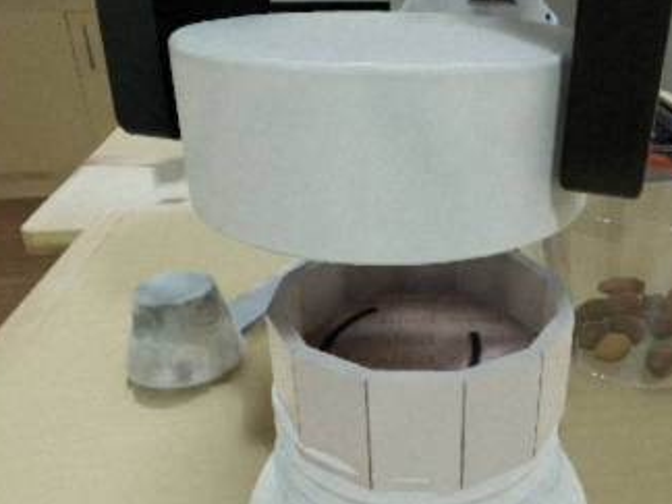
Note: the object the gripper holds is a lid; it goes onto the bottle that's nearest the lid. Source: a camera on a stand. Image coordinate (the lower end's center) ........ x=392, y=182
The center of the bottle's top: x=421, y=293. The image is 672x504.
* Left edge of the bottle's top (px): x=268, y=296
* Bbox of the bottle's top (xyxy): [266, 234, 575, 382]
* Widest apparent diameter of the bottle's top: 309 px
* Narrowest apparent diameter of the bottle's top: 148 px
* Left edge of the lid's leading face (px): x=198, y=181
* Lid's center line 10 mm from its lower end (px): x=391, y=95
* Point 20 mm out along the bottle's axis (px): x=420, y=138
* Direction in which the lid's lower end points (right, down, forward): [-0.02, 0.90, 0.43]
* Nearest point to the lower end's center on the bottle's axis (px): x=421, y=181

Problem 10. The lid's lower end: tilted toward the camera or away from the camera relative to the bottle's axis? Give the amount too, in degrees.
1 degree away

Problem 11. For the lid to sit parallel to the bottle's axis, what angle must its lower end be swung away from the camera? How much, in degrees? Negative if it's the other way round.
-1

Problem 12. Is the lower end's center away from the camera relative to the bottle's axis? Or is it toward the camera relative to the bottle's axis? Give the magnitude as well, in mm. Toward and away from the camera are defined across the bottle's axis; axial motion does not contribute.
0.2 mm toward

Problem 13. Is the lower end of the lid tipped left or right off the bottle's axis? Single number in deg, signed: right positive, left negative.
-1
